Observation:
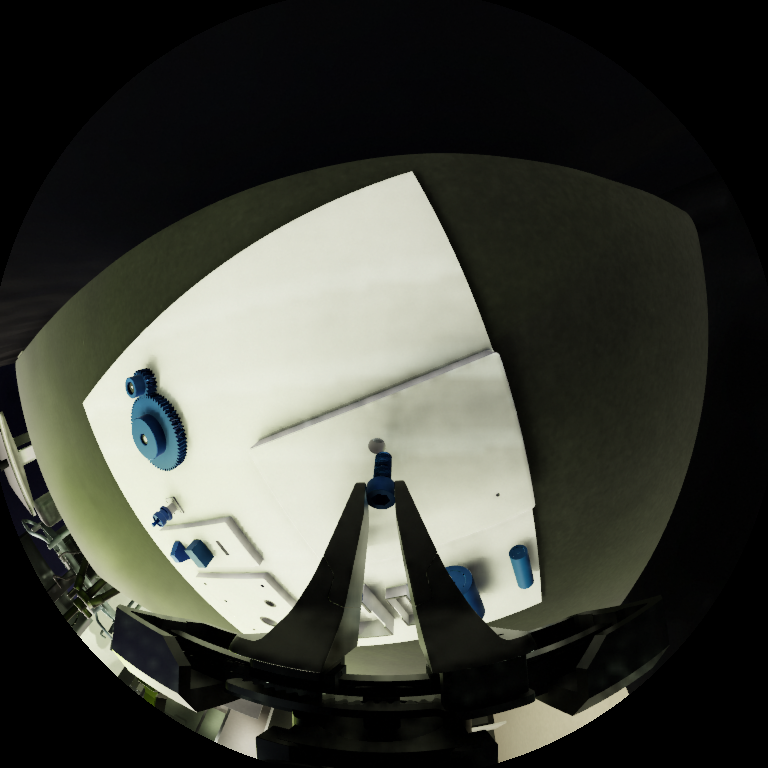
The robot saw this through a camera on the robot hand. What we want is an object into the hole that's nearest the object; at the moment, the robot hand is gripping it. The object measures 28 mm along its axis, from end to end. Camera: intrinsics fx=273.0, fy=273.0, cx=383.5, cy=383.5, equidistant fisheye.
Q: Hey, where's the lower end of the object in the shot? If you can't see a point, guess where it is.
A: [383, 457]
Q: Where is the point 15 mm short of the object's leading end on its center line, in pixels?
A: [382, 478]
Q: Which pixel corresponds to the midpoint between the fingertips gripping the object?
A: [378, 486]
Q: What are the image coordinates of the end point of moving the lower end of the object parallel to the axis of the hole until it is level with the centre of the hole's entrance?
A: [384, 448]
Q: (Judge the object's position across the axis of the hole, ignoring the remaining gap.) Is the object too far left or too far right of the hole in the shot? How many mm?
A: Right, 4 mm
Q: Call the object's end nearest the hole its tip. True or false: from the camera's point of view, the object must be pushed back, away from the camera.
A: False
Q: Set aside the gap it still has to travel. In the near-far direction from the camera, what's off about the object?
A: It's too far from the camera.
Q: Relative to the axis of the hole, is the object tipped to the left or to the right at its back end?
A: right
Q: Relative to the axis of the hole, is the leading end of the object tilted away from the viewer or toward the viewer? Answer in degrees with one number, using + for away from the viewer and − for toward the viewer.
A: -11
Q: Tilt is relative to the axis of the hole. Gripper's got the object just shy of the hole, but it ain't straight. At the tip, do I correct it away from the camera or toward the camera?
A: Away
